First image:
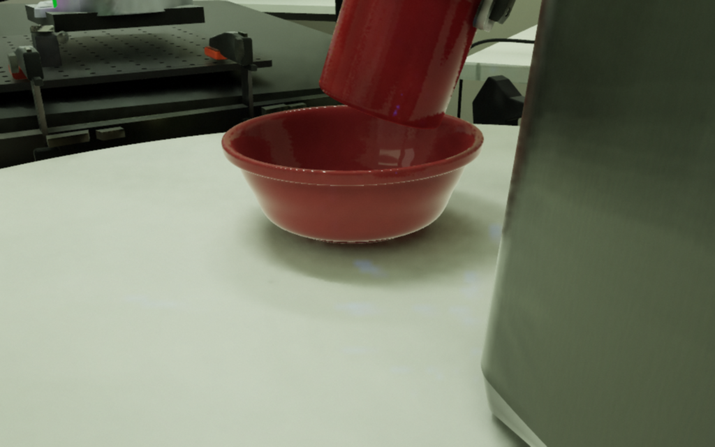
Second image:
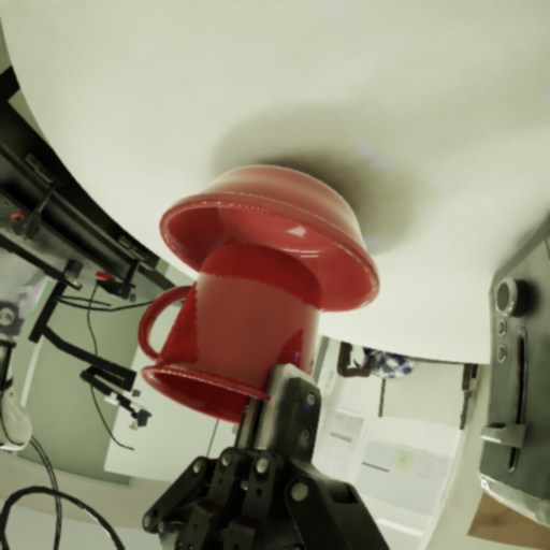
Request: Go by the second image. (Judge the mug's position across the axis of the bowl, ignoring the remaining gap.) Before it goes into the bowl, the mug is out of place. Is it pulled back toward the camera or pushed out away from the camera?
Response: Pulled back
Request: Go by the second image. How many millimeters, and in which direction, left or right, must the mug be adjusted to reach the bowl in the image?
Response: 1 mm, left
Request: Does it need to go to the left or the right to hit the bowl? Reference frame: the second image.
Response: left
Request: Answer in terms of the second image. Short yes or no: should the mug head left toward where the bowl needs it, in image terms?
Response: Yes
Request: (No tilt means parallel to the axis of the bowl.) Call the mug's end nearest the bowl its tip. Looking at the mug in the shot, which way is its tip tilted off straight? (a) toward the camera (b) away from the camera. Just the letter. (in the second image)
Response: b
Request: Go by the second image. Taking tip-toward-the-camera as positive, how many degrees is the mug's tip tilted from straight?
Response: -19.1 degrees
